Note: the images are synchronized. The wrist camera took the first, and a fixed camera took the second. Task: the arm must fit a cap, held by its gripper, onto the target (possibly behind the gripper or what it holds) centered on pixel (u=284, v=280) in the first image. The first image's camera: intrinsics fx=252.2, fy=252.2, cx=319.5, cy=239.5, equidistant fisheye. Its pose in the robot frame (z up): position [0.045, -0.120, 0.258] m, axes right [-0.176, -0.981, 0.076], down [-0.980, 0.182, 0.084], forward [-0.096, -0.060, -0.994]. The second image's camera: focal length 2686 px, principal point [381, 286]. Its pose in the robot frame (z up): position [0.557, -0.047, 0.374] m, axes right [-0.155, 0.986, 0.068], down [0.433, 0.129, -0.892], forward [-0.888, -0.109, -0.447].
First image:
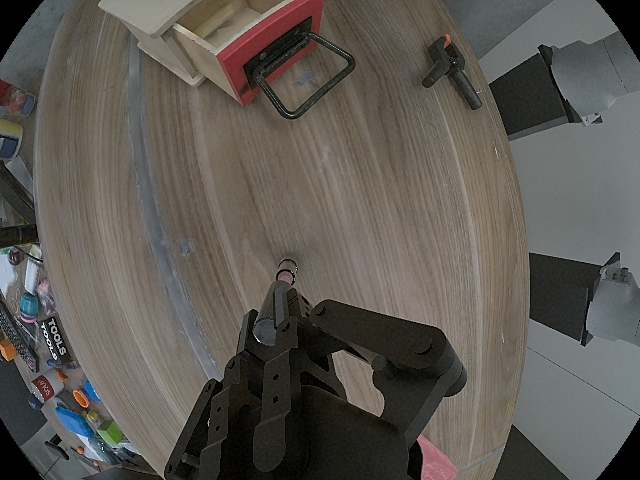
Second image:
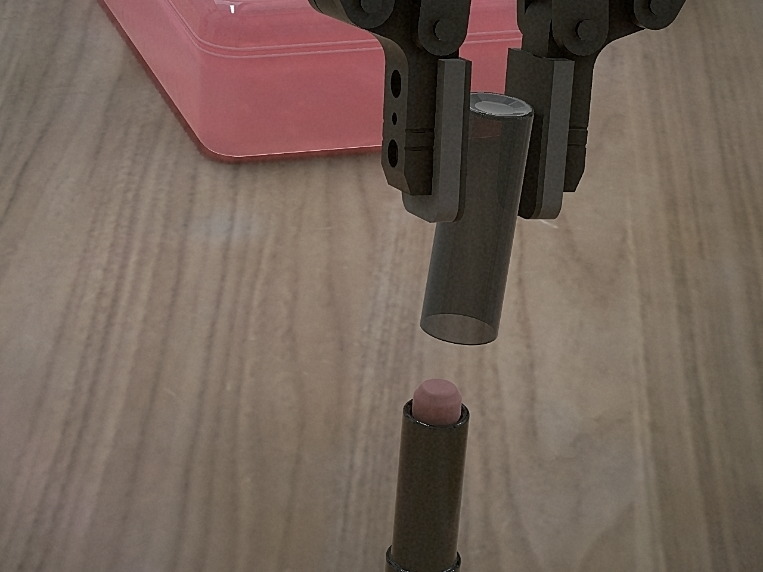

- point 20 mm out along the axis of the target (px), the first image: [283, 287]
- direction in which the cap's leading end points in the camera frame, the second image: [-0.14, 0.92, 0.37]
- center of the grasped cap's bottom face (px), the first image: [281, 292]
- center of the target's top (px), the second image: [438, 385]
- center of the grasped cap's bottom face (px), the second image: [458, 329]
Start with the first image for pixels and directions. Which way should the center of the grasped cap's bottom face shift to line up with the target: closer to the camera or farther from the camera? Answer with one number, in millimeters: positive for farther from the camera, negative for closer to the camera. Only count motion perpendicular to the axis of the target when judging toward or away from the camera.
-5.7
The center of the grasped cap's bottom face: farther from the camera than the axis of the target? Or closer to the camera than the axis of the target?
farther
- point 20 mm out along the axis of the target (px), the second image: [445, 310]
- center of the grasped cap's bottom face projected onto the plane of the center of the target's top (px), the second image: [454, 378]
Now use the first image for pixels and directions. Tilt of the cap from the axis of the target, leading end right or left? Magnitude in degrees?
right, 0.6°
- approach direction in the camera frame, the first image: [-0.08, -0.08, 0.99]
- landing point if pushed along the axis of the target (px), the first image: [282, 287]
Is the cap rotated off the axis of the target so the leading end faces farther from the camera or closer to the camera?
closer
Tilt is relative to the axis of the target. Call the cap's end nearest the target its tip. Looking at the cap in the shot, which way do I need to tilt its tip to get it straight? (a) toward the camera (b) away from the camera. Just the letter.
b
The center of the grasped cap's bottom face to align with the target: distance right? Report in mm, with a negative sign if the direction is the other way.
0.7
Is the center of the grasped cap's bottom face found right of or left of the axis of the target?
left
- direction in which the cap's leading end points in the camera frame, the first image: [-0.04, -0.19, 0.98]
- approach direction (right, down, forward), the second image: [-0.07, 0.89, 0.45]
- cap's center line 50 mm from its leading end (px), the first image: [271, 326]
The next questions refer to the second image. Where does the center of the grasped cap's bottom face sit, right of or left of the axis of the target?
right
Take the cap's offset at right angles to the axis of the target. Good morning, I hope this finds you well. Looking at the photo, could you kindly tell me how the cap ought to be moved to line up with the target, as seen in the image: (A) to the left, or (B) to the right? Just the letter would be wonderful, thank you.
A
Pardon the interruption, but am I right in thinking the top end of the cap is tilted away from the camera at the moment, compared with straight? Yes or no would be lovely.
Yes
